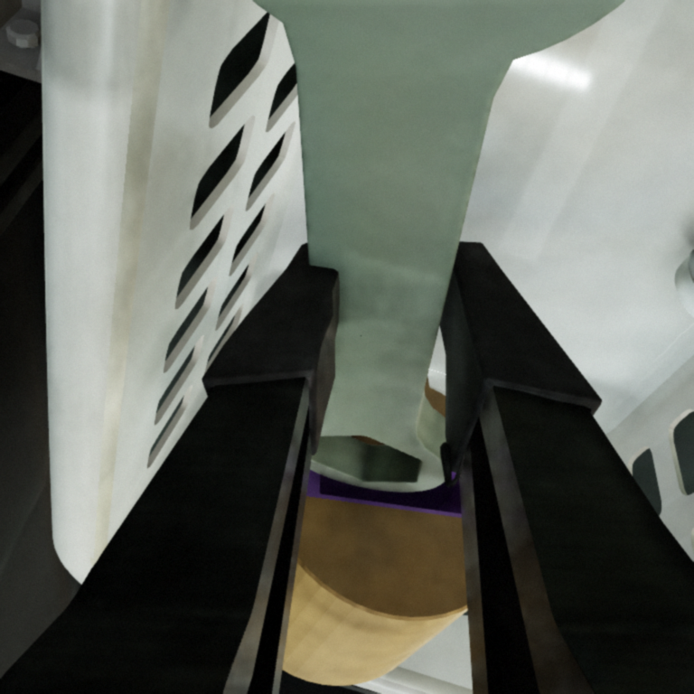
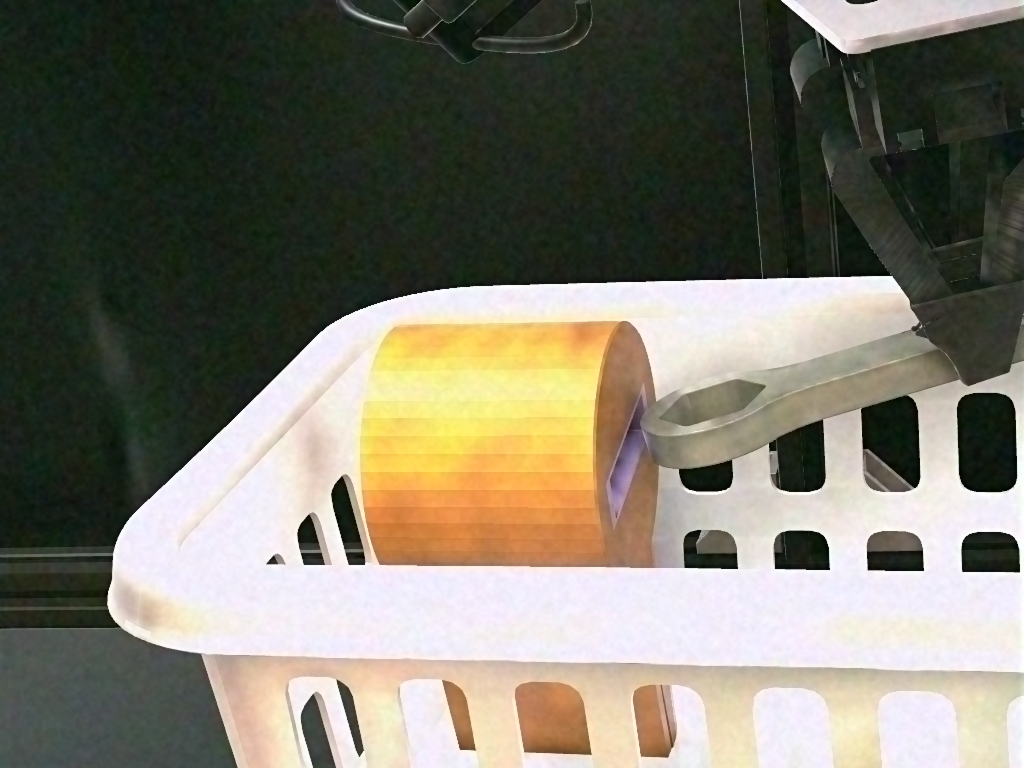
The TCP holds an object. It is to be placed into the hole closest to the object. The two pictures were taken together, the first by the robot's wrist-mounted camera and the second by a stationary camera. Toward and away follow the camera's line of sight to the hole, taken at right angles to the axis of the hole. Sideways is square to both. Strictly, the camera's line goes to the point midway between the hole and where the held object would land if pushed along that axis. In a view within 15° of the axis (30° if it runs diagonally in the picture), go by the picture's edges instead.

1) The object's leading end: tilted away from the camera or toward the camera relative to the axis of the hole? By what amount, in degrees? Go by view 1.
Away, 16°
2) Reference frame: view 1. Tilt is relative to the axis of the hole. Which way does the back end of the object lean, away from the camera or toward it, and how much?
Toward the camera, 16 degrees.
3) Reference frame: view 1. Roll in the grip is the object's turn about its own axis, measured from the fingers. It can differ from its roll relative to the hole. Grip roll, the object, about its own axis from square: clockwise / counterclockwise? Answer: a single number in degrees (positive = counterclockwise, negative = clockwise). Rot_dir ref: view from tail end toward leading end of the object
-10
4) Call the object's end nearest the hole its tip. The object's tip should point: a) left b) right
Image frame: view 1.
a
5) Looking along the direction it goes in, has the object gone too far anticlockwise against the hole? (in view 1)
No
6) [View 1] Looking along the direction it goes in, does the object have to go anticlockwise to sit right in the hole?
Yes
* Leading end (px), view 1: (364, 468)
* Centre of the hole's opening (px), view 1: (397, 483)
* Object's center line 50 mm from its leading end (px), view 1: (374, 377)
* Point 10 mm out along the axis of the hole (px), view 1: (411, 464)
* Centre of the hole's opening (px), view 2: (629, 454)
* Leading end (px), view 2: (645, 439)
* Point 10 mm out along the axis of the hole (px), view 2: (669, 454)
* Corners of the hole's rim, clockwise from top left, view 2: (641, 393), (647, 431), (616, 518), (609, 479)
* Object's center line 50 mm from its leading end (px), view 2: (841, 382)
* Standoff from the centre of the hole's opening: 2.1 mm
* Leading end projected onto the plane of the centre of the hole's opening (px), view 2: (637, 439)
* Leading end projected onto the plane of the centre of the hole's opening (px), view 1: (361, 472)
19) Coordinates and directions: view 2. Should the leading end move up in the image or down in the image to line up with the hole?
Down
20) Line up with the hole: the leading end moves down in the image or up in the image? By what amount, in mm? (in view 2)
Down, 3.7 mm
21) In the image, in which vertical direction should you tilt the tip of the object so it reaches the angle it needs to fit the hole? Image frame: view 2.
Up
